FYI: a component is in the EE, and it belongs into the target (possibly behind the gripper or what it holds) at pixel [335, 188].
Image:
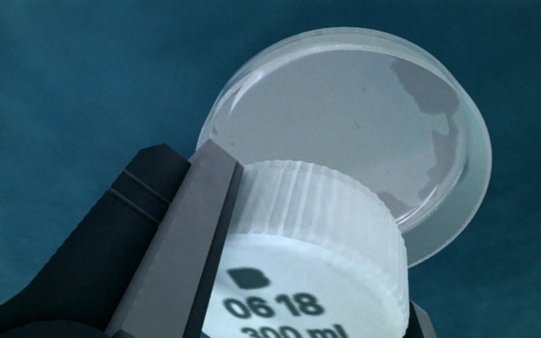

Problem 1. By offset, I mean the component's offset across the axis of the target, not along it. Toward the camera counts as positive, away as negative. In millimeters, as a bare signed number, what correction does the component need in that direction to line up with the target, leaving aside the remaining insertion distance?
5

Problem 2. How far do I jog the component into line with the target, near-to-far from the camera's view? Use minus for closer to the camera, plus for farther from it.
-5 mm

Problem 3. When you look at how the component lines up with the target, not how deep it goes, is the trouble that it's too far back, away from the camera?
Yes

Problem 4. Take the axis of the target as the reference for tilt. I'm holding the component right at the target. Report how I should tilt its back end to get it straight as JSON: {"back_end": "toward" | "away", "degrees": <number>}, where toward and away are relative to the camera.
{"back_end": "toward", "degrees": 4.2}

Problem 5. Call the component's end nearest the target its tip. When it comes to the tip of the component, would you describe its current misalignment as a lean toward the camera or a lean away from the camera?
Toward

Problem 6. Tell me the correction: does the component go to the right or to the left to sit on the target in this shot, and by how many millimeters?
To the right, 8 millimeters

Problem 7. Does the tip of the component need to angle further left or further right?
Further left

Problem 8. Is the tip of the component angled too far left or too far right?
Too far right
